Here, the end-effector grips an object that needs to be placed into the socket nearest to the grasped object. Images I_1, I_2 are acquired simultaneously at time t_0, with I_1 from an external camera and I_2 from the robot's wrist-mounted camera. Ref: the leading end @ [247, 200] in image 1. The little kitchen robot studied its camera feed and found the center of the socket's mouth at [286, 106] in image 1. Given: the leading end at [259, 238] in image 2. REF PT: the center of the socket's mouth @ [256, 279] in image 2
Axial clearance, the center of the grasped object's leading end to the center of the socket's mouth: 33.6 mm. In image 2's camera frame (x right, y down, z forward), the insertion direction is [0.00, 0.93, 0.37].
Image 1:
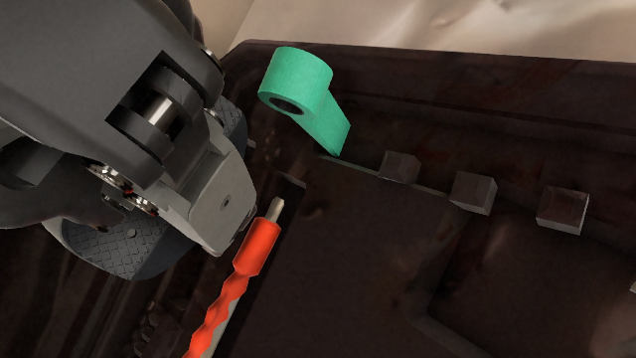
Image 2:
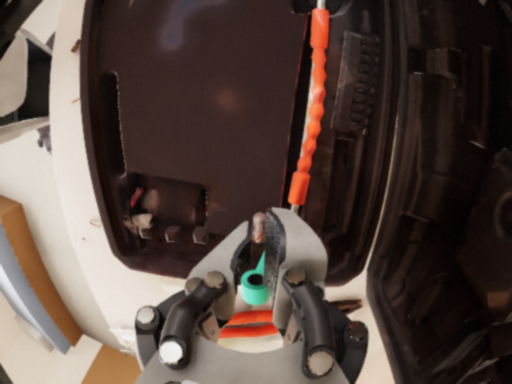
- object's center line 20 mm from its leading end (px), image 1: [209, 251]
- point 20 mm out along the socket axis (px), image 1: [264, 161]
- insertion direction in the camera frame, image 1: [0.36, -0.92, 0.13]
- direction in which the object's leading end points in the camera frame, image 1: [0.52, -0.76, 0.39]
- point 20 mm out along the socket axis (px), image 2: [256, 257]
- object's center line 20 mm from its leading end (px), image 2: [259, 216]
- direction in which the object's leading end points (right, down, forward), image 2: [0.00, 0.75, 0.66]
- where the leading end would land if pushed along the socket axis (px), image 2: [258, 277]
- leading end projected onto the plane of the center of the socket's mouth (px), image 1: [285, 108]
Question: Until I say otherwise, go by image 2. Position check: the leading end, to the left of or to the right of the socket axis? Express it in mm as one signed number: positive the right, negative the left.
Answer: 2
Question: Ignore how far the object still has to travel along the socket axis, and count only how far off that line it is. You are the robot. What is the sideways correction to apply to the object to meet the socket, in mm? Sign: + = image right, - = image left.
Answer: -2 mm
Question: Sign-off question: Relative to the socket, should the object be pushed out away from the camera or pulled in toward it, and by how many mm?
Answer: In toward the camera, 2 mm
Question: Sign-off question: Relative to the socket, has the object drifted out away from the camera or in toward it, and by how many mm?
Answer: Out away from the camera, 2 mm
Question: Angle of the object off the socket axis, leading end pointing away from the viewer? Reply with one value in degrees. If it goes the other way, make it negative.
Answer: 20
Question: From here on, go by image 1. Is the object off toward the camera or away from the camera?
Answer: away from the camera
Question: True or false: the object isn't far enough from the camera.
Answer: False
